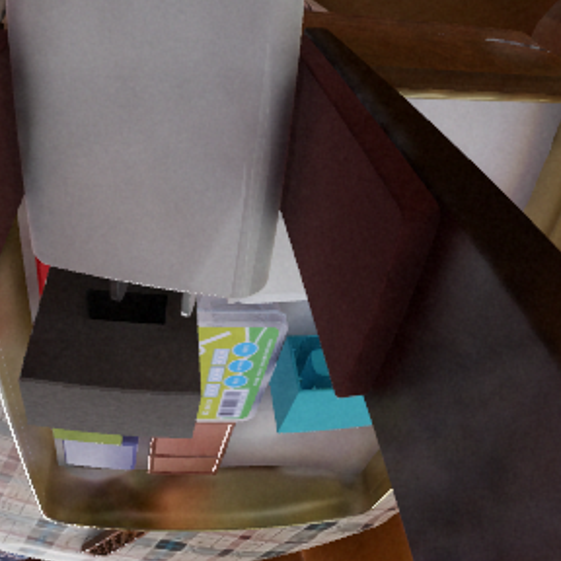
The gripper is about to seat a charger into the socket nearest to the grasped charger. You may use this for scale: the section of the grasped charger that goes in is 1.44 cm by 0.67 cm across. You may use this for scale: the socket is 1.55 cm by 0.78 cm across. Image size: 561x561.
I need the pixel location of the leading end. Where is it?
(153, 304)
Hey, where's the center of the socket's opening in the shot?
(125, 306)
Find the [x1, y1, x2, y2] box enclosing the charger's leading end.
[111, 286, 195, 322]
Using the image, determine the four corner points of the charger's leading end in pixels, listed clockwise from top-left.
(121, 286), (195, 301), (188, 322), (111, 306)
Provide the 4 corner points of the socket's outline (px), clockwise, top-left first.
(86, 288), (167, 294), (167, 324), (80, 318)
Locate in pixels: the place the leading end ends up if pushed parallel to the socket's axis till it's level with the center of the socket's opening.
(152, 315)
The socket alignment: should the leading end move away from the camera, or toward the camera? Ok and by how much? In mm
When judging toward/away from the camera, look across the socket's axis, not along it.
2 mm away
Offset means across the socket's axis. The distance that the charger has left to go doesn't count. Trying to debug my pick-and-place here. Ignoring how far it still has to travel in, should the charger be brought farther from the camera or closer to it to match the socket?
Farther
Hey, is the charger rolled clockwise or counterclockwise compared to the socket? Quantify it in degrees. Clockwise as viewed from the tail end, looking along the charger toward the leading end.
15 deg clockwise
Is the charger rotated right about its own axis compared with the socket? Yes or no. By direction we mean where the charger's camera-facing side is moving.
no
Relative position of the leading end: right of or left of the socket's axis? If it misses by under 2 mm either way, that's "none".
right
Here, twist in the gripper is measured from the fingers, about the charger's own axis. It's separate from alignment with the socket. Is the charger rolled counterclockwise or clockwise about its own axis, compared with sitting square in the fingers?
clockwise
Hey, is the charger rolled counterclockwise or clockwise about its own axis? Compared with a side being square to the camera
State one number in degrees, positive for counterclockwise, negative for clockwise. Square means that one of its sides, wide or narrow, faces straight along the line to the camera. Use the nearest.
-16
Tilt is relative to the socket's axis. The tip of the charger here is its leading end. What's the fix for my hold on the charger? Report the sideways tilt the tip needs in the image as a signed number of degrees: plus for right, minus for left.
-3°
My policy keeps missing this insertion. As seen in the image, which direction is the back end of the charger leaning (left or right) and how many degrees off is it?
Left, 3 degrees
